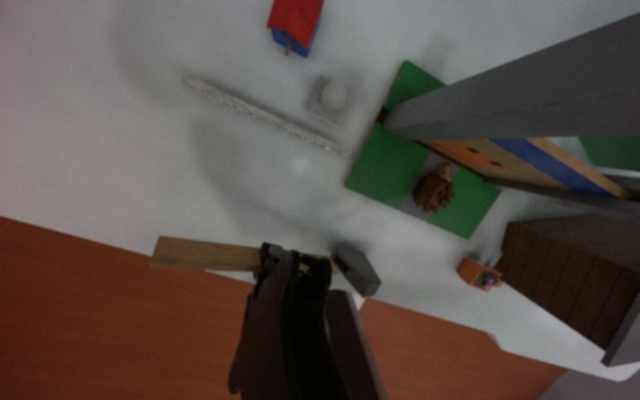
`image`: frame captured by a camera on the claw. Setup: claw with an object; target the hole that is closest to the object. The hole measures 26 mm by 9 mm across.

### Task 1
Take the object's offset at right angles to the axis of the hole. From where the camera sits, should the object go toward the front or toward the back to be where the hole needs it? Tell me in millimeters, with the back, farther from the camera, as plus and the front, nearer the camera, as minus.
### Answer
+7 mm
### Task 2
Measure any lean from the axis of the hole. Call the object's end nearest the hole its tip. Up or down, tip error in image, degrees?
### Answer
Down 6°
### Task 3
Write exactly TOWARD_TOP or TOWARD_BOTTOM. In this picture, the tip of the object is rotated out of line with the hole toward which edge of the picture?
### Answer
TOWARD_BOTTOM
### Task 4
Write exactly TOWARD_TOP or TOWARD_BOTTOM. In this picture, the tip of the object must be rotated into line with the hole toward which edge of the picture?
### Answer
TOWARD_TOP
